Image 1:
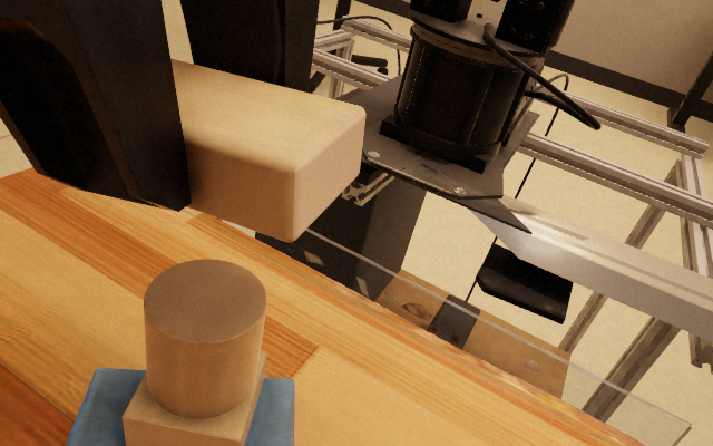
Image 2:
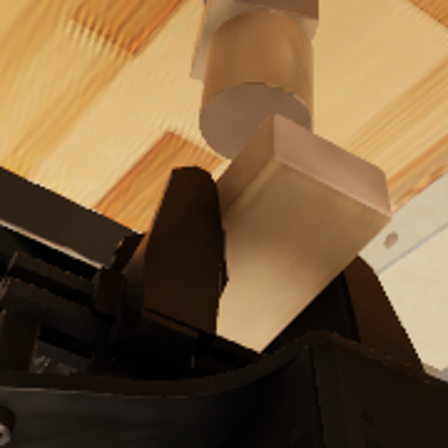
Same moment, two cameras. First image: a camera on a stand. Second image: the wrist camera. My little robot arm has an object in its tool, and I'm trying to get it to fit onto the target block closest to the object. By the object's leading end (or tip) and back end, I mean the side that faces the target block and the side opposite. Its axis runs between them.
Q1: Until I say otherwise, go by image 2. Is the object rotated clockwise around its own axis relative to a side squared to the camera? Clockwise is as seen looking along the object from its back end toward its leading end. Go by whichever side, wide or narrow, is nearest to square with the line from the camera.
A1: Yes

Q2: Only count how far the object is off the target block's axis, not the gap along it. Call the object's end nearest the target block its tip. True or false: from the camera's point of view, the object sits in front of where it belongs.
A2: True

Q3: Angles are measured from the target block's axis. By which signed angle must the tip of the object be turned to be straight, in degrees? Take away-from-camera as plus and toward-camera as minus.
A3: -7°

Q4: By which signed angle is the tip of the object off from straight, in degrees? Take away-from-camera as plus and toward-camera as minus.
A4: +7°

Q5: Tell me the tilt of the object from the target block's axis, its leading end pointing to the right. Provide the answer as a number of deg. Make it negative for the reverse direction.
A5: -1
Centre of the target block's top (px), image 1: (207, 296)
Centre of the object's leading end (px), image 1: (196, 165)
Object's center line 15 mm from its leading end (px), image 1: (189, 94)
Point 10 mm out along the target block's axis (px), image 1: (209, 265)
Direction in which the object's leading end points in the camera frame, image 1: [-0.09, 0.82, 0.56]
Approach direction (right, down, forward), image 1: [-0.21, 0.81, 0.55]
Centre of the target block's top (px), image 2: (256, 127)
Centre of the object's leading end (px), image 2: (250, 230)
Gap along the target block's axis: 36 mm
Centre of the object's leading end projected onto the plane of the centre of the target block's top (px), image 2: (256, 116)
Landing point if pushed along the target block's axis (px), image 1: (191, 295)
